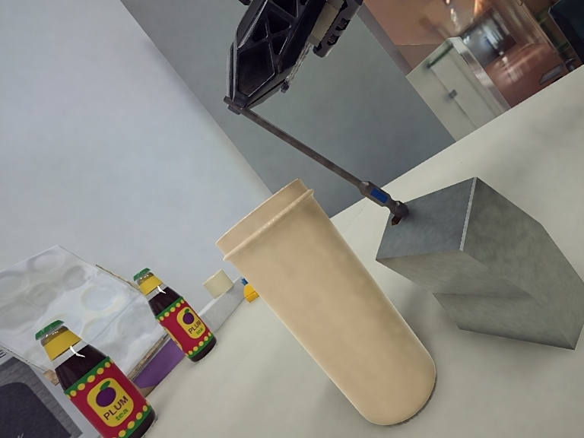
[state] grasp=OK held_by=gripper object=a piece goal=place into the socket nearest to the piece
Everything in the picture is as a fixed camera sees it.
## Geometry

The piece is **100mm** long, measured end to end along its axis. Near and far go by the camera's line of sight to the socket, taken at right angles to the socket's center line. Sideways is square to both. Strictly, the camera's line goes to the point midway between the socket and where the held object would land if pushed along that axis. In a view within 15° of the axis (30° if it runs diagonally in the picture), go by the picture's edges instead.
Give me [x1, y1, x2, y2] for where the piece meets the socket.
[360, 170, 460, 270]
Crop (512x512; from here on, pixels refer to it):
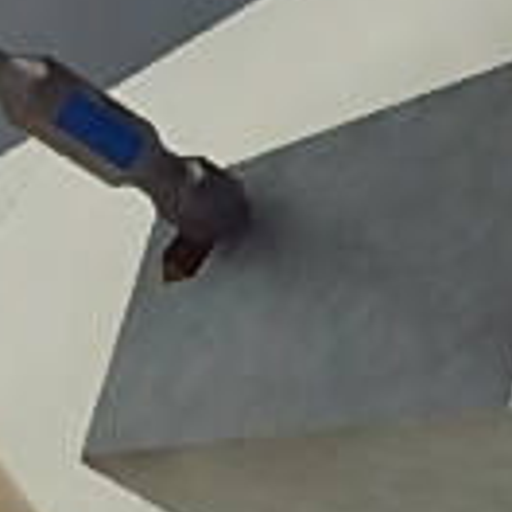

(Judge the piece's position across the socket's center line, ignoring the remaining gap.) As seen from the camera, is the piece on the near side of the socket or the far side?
near

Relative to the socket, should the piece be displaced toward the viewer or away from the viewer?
Away from the viewer

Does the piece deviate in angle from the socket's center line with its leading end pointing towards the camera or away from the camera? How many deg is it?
0°

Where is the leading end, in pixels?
[228, 217]

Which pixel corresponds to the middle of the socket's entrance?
[187, 250]

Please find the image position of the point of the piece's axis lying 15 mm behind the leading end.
[109, 140]

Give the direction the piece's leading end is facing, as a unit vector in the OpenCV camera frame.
[0.85, 0.48, 0.21]

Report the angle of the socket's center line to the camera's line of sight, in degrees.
59

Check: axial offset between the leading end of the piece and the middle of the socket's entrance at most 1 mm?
Yes

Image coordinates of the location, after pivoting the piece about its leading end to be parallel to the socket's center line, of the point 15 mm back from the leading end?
[109, 140]

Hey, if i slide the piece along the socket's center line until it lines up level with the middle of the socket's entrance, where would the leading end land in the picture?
[232, 219]
